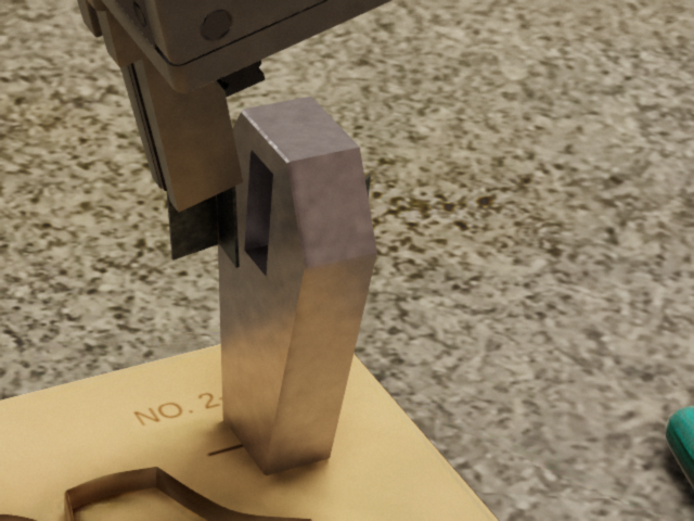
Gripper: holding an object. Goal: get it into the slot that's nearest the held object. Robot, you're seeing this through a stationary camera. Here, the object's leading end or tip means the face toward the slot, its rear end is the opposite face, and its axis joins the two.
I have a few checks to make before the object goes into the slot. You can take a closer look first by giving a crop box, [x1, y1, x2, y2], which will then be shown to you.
[110, 90, 360, 340]
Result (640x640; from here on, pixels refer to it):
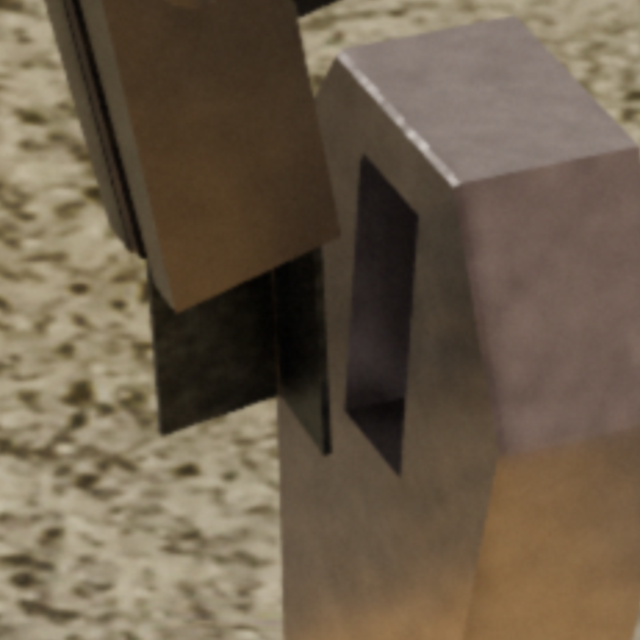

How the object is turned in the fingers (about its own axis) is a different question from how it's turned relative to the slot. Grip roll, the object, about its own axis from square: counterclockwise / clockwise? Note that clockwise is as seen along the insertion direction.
clockwise

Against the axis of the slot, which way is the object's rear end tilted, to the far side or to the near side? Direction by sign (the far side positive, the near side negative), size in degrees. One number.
5

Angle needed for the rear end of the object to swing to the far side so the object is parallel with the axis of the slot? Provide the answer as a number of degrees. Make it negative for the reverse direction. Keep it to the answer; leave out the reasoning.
-5

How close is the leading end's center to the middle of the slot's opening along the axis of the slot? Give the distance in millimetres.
7.5 mm

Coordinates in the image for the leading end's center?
[302, 311]

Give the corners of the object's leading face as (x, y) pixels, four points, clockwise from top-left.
[272, 166], [321, 232], [331, 453], [284, 387]

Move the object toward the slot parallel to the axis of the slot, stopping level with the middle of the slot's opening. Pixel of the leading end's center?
[383, 294]

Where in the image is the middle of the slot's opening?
[380, 315]

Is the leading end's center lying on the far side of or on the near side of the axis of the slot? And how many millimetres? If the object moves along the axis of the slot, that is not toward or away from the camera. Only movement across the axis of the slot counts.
near side, 1.5 mm

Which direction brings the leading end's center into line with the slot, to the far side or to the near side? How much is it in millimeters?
far side, 1.5 mm

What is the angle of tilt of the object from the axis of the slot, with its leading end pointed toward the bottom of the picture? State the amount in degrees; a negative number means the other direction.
-6

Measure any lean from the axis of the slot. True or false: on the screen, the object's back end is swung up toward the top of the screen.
False

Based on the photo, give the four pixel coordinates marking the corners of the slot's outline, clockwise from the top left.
[360, 149], [418, 215], [400, 478], [344, 410]

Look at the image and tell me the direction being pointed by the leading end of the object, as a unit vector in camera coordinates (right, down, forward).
[0.89, -0.32, 0.34]

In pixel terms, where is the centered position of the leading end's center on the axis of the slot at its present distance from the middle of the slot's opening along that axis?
[300, 333]

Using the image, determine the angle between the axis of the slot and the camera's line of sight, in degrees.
67 deg

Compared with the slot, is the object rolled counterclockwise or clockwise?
clockwise
